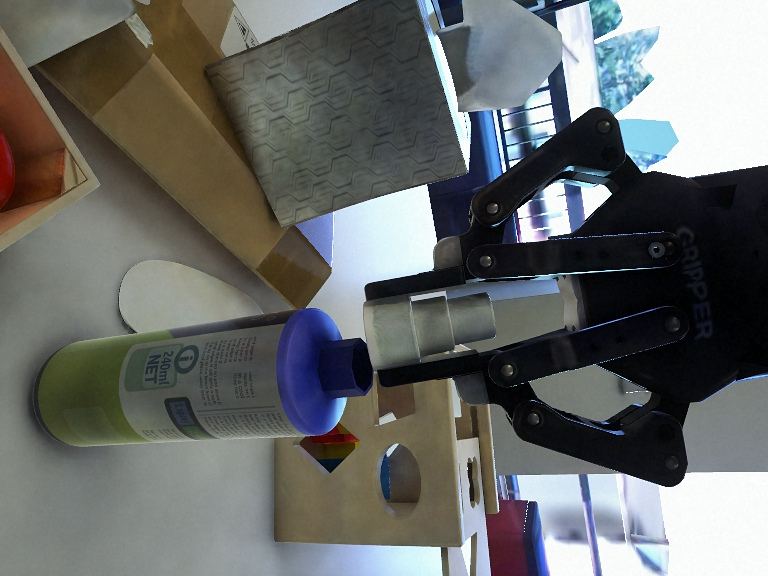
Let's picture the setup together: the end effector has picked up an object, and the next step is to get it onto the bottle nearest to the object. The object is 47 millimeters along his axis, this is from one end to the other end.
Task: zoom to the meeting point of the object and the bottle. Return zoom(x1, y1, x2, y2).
zoom(280, 240, 520, 480)
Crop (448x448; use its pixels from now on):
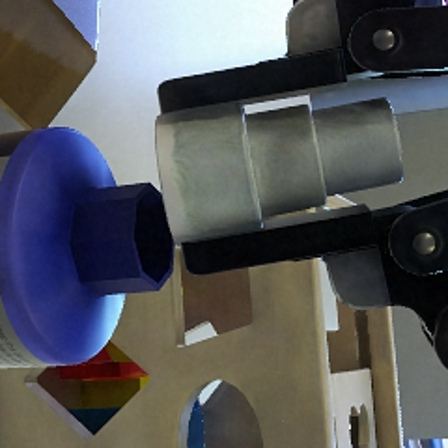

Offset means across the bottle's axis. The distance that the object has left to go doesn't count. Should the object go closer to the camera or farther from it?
Farther

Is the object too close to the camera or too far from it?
Too close

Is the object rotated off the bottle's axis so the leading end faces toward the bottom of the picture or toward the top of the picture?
down

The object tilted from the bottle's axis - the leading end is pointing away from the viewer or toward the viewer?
toward

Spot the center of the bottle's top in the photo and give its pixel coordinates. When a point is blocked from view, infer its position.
(154, 236)

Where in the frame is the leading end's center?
(167, 181)

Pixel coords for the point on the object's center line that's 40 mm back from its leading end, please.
(362, 148)

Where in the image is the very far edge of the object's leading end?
(175, 183)

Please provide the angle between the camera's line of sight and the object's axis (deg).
83°

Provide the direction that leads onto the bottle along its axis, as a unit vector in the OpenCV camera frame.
[-0.93, 0.14, 0.35]

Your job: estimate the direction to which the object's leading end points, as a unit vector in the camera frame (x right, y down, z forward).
[-0.98, 0.17, 0.08]

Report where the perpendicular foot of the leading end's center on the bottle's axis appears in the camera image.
(177, 234)

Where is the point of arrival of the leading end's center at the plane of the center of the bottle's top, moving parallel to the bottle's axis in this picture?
(144, 184)

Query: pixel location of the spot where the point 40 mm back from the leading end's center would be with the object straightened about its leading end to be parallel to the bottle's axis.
(359, 158)
